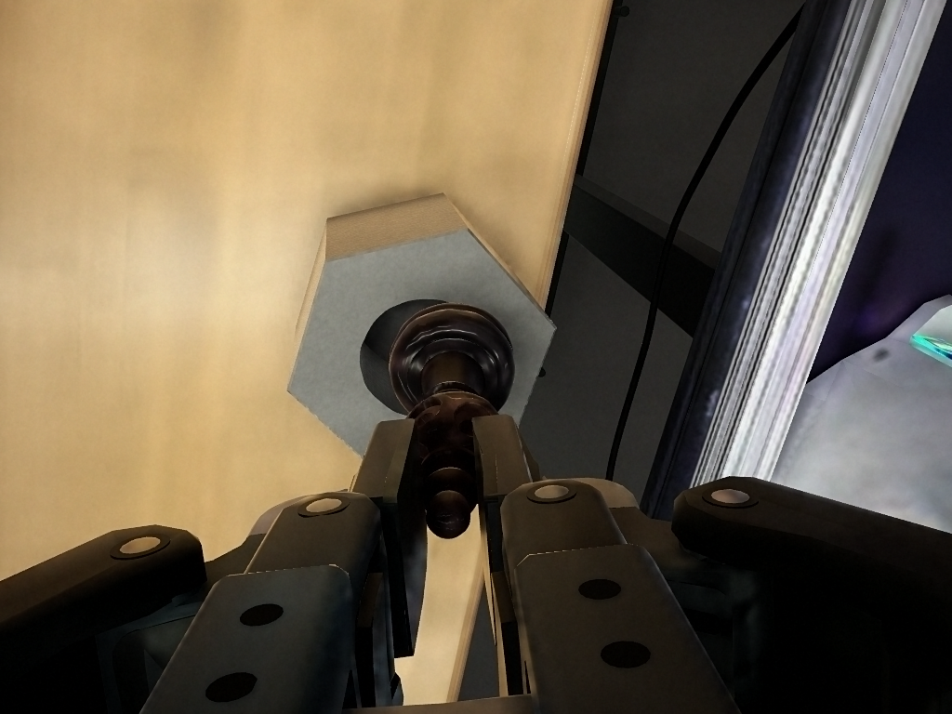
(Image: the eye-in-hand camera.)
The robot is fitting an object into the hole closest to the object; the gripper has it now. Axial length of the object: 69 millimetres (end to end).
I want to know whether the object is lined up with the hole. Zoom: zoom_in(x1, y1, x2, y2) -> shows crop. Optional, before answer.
zoom_in(230, 120, 650, 540)
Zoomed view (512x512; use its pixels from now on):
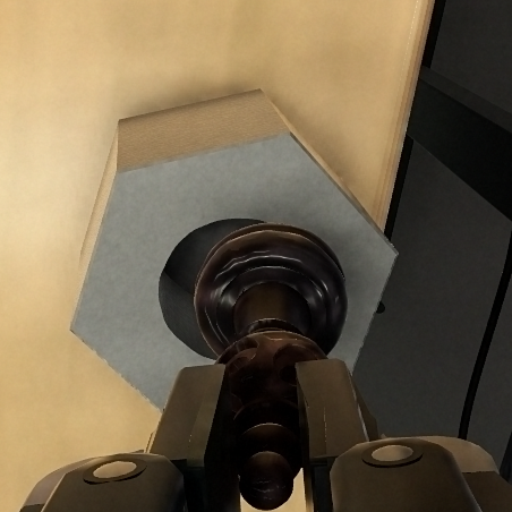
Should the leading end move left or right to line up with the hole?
Left
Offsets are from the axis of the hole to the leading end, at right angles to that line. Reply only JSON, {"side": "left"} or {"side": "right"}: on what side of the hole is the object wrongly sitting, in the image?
{"side": "right"}
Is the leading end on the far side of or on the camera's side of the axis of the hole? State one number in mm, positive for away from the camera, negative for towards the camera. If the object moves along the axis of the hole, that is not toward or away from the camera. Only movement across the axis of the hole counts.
-4
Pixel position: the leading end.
(271, 291)
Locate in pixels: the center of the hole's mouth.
(236, 291)
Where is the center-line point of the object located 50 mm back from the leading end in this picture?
(269, 421)
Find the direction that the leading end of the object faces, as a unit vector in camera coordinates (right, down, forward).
[-0.02, -0.37, 0.93]
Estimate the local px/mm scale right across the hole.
4.9
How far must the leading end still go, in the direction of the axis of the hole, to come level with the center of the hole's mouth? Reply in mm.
17 mm
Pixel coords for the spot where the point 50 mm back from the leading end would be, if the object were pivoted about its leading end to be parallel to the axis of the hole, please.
(316, 414)
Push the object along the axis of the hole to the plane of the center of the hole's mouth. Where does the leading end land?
(261, 262)
